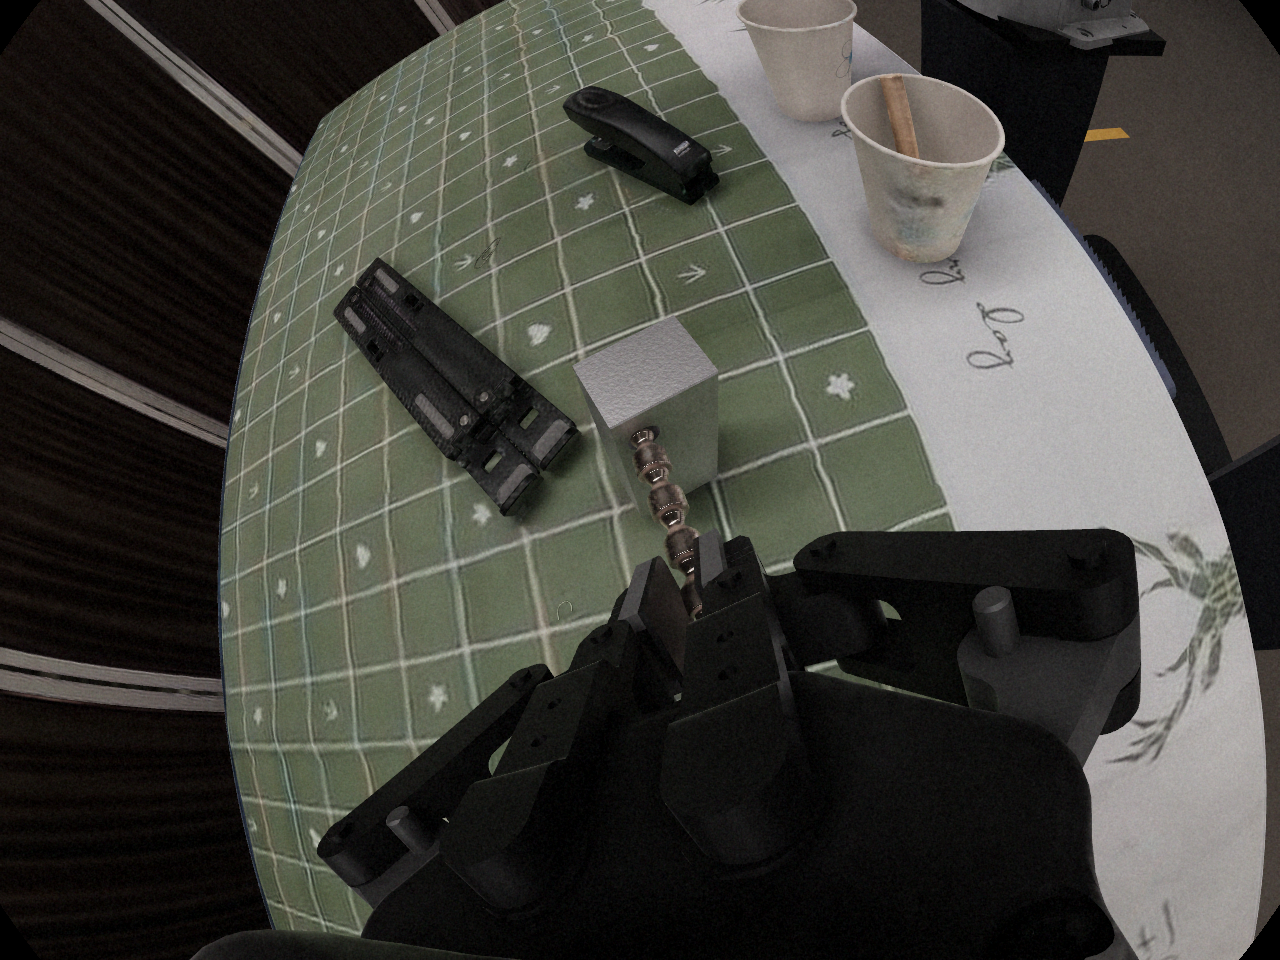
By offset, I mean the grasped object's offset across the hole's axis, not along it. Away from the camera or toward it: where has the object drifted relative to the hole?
Toward it

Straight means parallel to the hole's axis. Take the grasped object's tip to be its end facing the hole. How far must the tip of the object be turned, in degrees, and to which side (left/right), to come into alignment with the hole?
9 degrees, left

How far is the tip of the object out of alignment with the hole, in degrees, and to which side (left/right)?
9 degrees, right

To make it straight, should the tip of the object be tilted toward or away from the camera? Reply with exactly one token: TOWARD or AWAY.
TOWARD

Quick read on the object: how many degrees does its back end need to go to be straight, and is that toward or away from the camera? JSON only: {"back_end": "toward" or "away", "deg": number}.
{"back_end": "away", "deg": 10}

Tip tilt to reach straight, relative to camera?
10° toward the camera.
